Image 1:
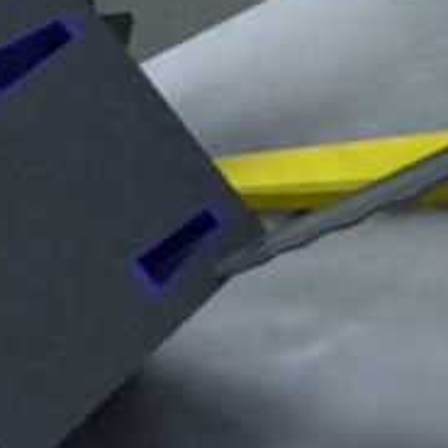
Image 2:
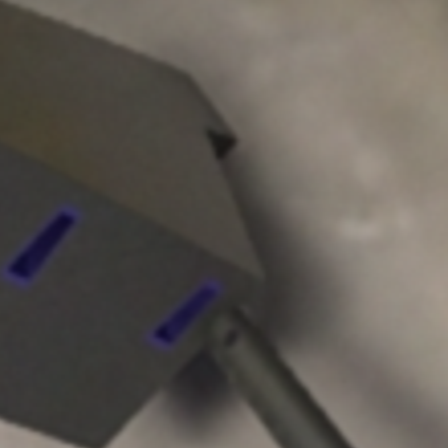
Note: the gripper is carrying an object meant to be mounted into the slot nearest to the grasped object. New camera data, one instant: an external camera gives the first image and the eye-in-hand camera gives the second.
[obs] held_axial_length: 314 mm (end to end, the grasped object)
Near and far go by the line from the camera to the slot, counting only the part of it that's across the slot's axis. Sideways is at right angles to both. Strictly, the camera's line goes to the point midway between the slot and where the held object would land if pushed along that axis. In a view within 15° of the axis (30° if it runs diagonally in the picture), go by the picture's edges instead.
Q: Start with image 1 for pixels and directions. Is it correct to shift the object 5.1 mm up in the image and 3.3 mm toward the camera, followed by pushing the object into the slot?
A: No. Tilt the object's back end 11.7° toward the camera, pivoting on its leading end. Then make that move, and slide it straight in.
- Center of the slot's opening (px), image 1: (183, 247)
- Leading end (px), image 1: (219, 267)
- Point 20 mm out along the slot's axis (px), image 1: (268, 194)
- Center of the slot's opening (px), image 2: (187, 315)
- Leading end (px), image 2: (217, 320)
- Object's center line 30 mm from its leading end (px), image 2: (285, 408)
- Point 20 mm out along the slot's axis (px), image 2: (211, 385)
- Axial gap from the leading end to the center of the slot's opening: 0.6 mm
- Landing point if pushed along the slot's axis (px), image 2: (217, 318)
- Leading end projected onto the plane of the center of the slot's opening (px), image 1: (217, 268)
